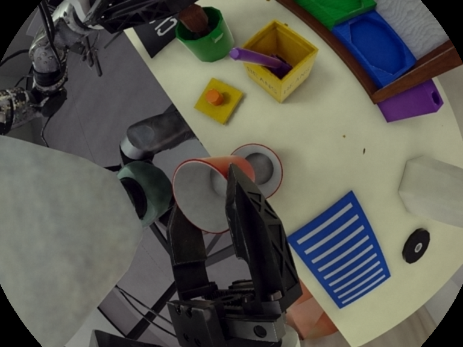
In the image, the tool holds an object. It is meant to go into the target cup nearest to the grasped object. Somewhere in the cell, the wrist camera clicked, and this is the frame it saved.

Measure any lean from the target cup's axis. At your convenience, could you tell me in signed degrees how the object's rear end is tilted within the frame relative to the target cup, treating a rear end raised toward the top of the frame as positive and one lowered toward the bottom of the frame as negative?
-12°
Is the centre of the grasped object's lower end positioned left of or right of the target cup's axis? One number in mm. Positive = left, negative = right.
13.8
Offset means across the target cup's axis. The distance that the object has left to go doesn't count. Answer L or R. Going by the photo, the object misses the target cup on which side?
L
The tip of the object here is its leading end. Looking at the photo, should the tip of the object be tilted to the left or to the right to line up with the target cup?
To the left.
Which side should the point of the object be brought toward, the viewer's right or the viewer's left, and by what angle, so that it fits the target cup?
The viewer's left, 14°
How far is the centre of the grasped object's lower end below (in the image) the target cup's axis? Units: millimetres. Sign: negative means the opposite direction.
0.6
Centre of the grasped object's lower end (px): [236, 174]
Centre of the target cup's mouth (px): [253, 173]
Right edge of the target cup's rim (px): [281, 174]
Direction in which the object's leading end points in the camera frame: [0.47, -0.31, 0.83]
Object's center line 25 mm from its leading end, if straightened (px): [228, 179]
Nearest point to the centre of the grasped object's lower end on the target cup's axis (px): [251, 174]
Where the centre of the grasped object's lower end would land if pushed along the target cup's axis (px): [238, 173]
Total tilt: 19 degrees
